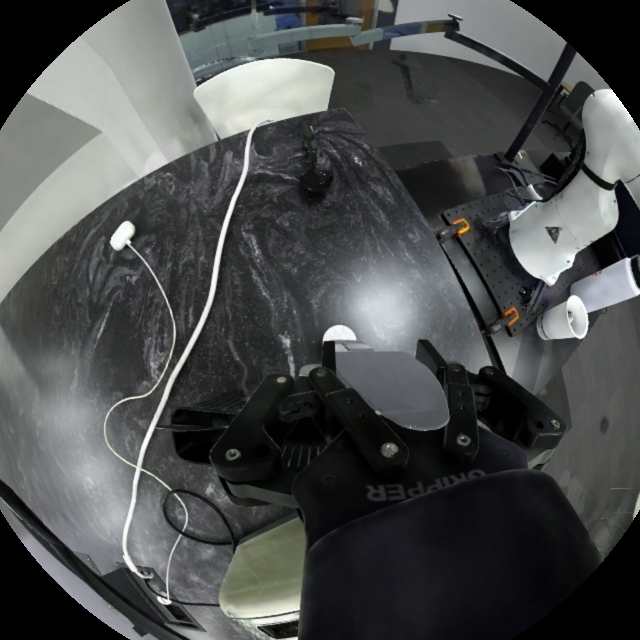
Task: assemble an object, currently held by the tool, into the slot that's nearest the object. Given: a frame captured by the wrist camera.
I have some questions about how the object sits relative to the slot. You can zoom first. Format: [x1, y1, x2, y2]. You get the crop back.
[300, 290, 400, 390]
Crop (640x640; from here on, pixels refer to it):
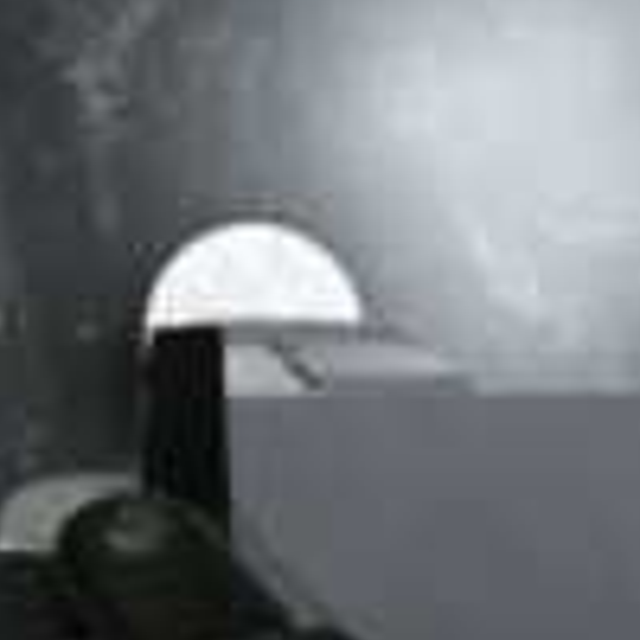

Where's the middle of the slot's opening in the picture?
(254, 331)

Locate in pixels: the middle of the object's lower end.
(331, 328)

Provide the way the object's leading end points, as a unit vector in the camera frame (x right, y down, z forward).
[0.01, -0.02, 1.00]

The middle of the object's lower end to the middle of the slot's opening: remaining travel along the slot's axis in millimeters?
Can't tell exactly from nearly end-on: about 0 to 13 mm. A look from the side would settle it.

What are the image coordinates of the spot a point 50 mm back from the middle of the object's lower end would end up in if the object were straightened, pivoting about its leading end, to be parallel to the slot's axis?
(369, 292)

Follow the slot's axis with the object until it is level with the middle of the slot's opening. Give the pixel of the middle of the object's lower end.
(331, 329)

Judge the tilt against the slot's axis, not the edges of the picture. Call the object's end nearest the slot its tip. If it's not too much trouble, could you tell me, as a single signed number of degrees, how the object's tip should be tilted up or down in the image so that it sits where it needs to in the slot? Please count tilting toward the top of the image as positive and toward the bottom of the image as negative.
-12°

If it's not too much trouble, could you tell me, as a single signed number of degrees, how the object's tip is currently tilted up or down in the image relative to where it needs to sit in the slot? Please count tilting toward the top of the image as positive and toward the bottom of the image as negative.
+12°

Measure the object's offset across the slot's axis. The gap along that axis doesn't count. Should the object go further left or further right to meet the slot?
left

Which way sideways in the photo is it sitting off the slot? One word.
right
